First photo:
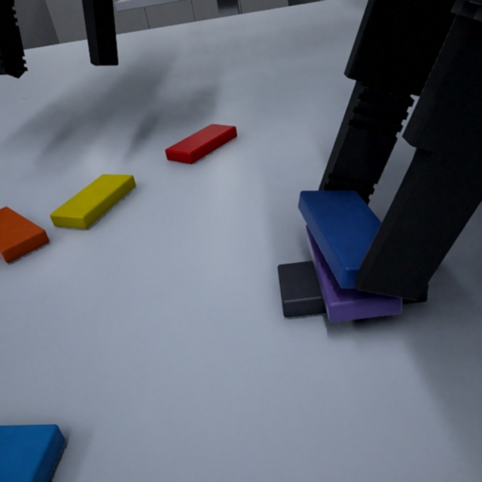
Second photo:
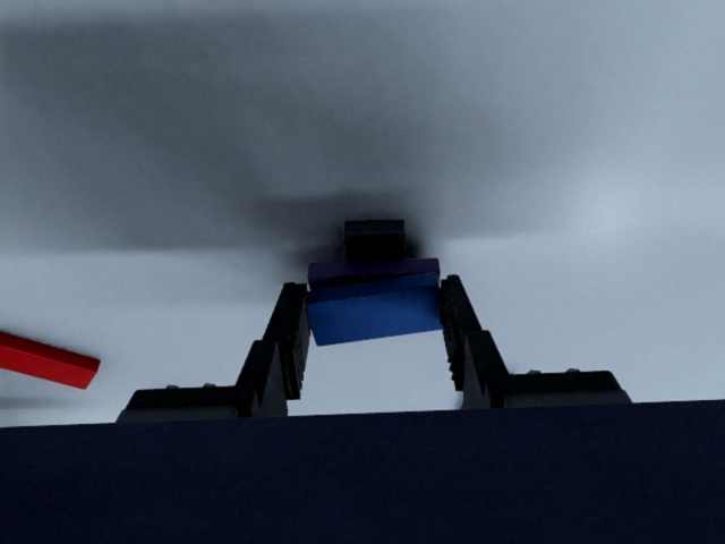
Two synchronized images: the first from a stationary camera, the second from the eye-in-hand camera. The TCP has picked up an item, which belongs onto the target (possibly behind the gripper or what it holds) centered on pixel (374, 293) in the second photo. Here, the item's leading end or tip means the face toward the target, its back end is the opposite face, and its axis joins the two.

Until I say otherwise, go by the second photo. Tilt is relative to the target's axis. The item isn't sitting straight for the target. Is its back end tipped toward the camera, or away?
Toward
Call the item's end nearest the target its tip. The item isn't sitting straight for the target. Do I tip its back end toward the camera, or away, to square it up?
Away
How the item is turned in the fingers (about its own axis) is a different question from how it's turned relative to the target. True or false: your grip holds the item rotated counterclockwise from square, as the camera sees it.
True
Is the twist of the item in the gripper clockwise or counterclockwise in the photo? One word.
counterclockwise
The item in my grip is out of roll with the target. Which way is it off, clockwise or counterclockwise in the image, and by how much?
Counterclockwise, by 8°.
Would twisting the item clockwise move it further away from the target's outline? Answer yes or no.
No
